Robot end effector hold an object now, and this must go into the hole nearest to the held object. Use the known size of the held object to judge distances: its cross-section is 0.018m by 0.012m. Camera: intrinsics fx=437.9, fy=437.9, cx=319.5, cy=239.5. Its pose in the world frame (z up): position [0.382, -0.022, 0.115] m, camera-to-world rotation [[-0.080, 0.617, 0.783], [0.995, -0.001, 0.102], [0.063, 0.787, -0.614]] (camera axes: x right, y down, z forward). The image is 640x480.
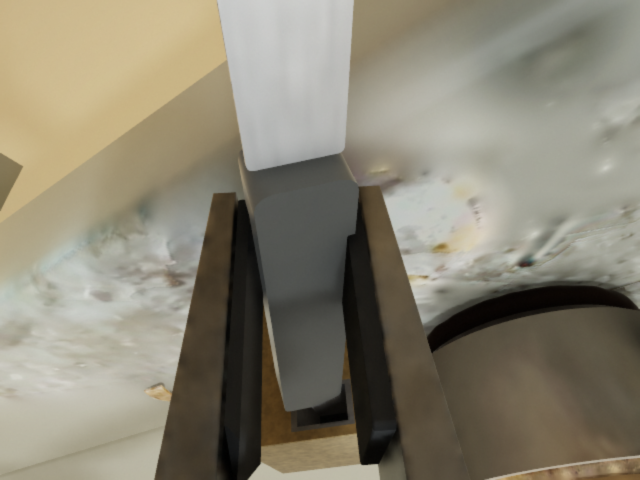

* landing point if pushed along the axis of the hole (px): (325, 408)
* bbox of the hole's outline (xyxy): [296, 383, 348, 426]
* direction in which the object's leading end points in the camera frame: [0.00, 0.62, 0.79]
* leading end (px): (308, 388)
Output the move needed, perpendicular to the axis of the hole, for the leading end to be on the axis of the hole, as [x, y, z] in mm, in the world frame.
[0.5, -1.5, -1.6]
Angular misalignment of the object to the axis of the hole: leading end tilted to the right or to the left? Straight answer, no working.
left
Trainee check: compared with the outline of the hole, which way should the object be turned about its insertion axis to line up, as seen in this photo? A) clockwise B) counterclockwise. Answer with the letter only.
A
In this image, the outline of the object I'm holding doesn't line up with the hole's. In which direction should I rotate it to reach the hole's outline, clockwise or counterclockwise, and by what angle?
Clockwise, 14°.
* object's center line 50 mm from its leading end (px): (304, 314)
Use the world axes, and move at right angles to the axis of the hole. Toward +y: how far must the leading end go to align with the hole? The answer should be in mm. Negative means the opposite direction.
-1
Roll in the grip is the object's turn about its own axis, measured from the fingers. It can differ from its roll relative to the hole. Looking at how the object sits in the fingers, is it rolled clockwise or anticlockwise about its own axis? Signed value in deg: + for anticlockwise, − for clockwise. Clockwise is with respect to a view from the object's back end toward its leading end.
14
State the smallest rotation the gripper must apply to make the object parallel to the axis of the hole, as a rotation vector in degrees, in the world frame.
[0, 0, 15]
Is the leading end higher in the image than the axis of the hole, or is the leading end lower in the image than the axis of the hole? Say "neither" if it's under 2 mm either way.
neither
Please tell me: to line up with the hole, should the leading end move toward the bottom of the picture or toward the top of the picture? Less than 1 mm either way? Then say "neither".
up
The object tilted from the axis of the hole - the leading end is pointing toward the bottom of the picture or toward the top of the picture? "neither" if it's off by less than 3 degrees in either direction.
neither
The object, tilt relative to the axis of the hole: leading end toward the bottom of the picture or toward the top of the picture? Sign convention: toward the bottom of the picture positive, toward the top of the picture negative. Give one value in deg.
1
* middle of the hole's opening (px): (321, 404)
